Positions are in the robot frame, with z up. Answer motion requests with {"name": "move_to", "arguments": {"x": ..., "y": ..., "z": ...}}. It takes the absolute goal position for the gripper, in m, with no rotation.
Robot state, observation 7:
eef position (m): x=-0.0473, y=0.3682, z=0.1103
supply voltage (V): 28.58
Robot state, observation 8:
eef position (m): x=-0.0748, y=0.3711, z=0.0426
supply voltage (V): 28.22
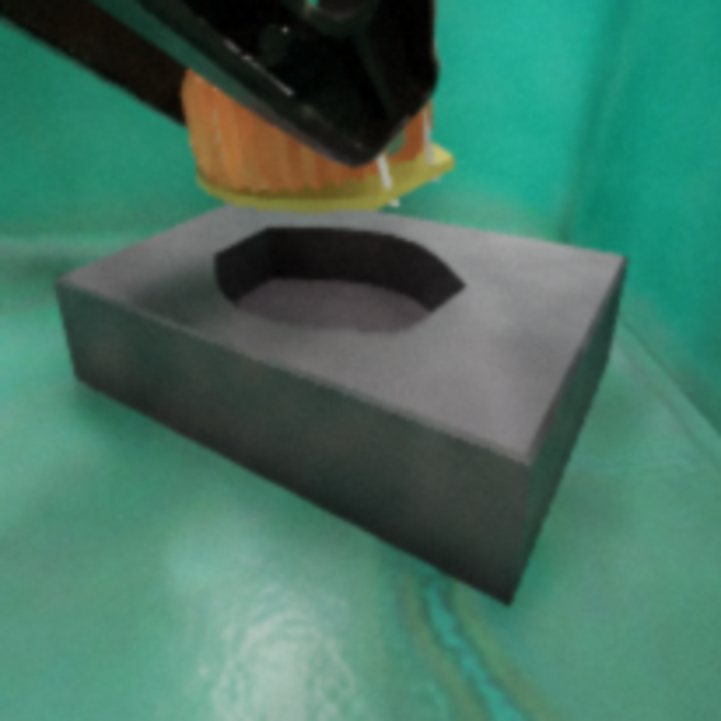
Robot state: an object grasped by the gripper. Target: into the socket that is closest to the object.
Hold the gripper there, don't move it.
{"name": "move_to", "arguments": {"x": -0.0748, "y": 0.3711, "z": 0.0426}}
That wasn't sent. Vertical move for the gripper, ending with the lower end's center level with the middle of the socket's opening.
{"name": "move_to", "arguments": {"x": -0.0748, "y": 0.3711, "z": 0.0294}}
